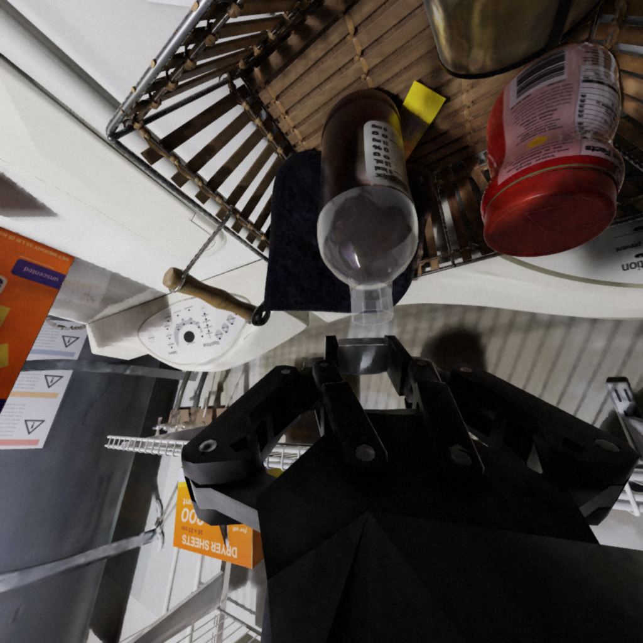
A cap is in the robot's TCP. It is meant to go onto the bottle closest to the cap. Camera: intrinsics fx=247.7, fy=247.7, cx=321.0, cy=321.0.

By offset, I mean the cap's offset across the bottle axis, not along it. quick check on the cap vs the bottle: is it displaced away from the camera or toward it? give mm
away from the camera, 6.2 mm
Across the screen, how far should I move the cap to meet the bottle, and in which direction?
6.6 mm to the right
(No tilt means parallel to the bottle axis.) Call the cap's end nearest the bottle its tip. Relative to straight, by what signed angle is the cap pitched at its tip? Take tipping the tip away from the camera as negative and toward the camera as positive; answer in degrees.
+18°
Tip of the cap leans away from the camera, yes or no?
No
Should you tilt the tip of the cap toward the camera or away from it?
away
